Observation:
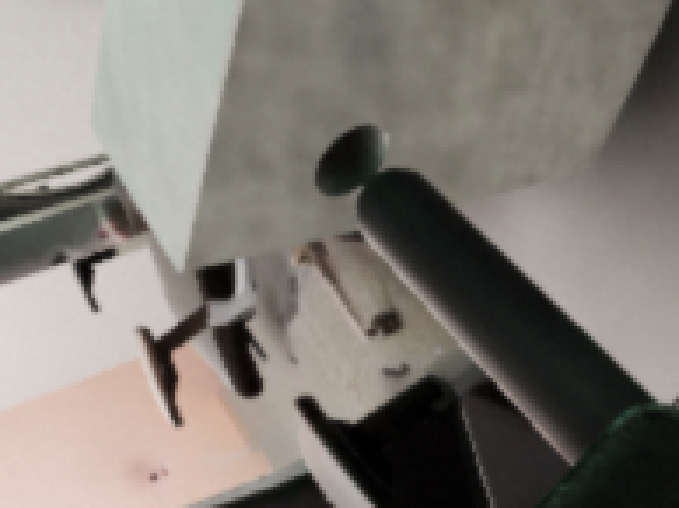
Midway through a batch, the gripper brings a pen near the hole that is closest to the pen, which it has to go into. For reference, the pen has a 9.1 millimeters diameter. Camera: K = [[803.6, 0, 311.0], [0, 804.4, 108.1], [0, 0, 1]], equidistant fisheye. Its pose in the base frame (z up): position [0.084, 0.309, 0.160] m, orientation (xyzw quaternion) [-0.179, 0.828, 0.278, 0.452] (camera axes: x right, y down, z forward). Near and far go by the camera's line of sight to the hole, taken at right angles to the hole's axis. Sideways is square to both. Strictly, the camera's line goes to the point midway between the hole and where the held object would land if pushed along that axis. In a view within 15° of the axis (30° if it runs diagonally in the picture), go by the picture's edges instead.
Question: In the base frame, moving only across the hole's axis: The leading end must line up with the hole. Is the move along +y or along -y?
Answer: +y
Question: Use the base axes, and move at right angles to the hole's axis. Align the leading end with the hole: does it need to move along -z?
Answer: yes
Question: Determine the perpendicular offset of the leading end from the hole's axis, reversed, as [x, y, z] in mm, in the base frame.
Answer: [0.0, 3.9, -2.8]
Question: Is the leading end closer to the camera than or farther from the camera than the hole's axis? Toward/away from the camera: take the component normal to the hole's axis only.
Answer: closer
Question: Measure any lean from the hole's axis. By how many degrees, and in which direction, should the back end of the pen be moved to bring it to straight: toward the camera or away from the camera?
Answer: 4°, away from the camera
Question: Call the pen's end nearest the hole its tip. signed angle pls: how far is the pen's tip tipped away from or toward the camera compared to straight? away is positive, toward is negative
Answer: +4°
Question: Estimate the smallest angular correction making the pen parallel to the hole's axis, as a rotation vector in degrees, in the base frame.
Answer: [0, -2, -4]
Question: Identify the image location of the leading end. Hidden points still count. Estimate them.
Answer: (381, 194)
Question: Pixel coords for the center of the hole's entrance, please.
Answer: (352, 161)
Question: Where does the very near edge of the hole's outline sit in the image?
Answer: (333, 141)
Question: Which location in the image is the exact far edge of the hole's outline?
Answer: (369, 179)
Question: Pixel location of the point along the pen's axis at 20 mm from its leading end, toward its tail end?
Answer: (495, 311)
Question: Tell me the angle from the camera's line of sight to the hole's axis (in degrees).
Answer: 54
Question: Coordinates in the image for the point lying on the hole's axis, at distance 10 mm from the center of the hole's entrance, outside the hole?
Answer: (400, 212)
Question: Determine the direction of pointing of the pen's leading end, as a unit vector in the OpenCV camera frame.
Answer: [-0.50, -0.50, 0.71]
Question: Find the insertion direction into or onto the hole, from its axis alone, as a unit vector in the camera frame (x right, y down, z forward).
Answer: [-0.53, -0.55, 0.65]
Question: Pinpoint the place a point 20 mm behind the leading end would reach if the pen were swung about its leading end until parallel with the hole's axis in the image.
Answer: (498, 317)
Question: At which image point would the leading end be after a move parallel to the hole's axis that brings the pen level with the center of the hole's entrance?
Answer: (335, 144)
